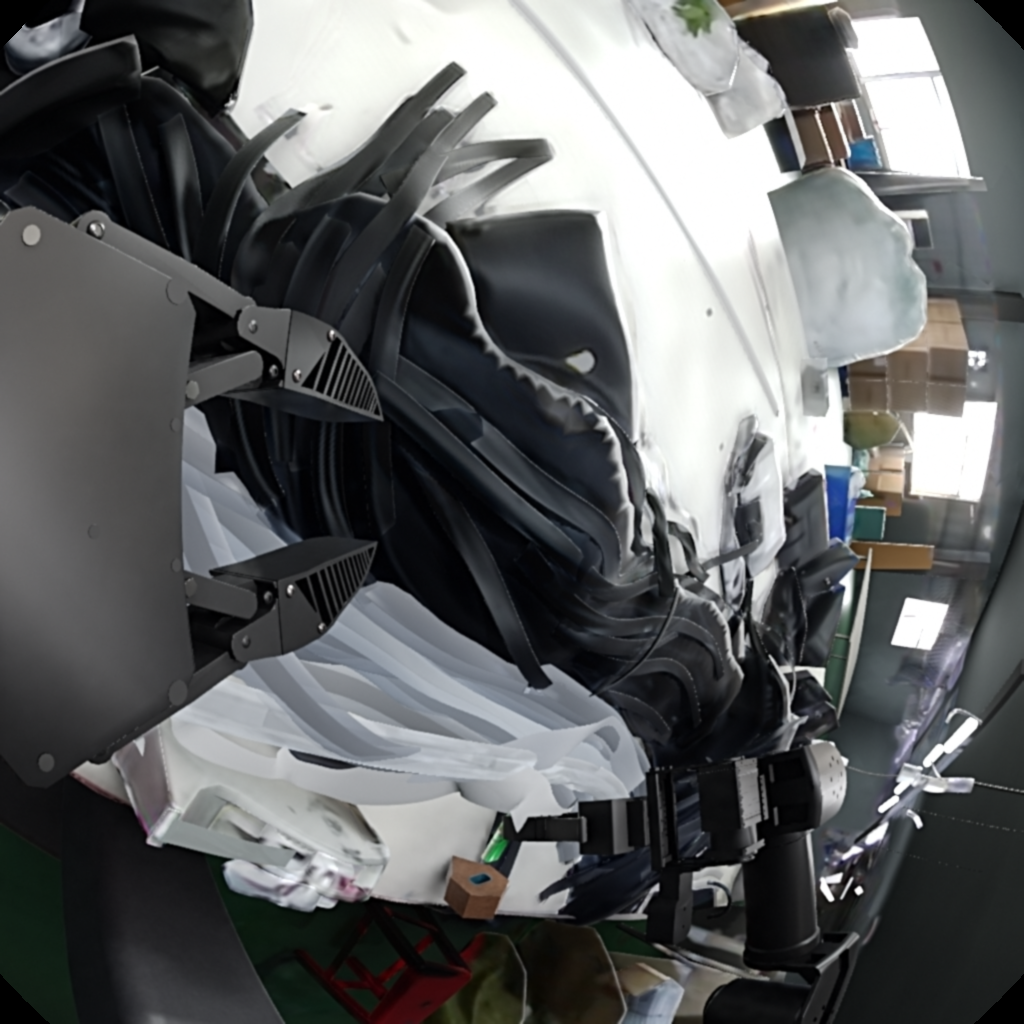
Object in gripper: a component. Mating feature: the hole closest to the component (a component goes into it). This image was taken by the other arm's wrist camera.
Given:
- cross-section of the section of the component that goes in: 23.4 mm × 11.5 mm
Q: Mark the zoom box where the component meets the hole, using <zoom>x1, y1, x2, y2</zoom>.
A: <zoom>440, 790, 540, 890</zoom>
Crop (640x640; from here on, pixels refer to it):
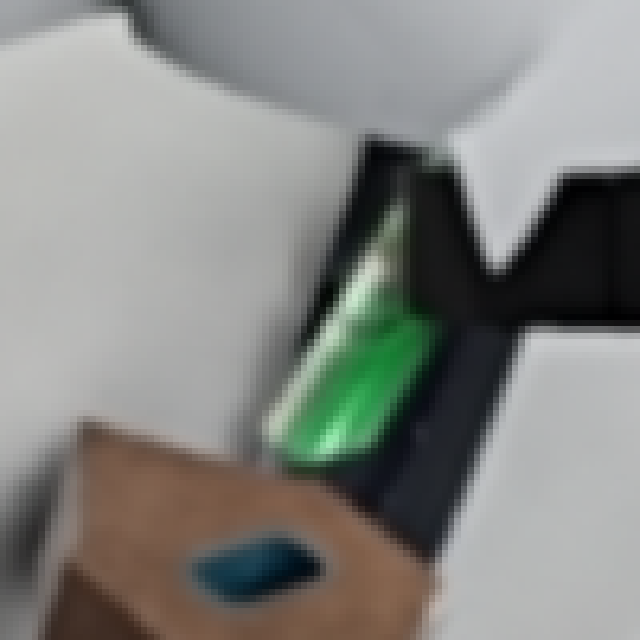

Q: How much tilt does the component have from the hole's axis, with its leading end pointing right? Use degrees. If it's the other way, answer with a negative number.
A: -11

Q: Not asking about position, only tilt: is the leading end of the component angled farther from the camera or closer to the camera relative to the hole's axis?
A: Closer

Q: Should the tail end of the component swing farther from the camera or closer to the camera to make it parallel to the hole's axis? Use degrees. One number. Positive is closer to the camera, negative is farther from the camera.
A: 6

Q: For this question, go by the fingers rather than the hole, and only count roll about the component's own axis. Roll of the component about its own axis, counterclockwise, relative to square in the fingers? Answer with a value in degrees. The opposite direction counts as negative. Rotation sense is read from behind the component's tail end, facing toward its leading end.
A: 7

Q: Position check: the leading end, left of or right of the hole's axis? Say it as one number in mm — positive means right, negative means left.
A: 1.8

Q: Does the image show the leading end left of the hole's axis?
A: No

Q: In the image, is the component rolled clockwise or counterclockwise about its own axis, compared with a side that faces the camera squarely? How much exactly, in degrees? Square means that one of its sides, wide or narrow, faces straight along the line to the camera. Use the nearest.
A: 24° clockwise

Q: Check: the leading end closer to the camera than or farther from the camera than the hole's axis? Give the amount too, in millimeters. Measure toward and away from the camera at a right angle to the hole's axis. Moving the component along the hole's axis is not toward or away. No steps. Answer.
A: 2.5 mm farther

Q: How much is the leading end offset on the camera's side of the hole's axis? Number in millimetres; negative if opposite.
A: -2.5

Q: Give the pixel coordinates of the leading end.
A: (311, 445)

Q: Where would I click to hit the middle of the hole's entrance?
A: (259, 569)

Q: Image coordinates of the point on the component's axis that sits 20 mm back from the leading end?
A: (360, 366)

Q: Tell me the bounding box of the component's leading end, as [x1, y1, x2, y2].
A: [264, 423, 357, 468]

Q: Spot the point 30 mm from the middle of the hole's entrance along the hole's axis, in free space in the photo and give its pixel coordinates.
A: (298, 452)

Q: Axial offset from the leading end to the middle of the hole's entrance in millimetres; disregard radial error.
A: 30.7 mm

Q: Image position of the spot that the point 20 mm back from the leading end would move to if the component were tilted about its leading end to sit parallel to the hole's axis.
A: (339, 364)

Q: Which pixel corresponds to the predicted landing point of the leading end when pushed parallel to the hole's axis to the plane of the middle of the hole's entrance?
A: (271, 564)

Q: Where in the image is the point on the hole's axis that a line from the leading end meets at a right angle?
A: (299, 450)
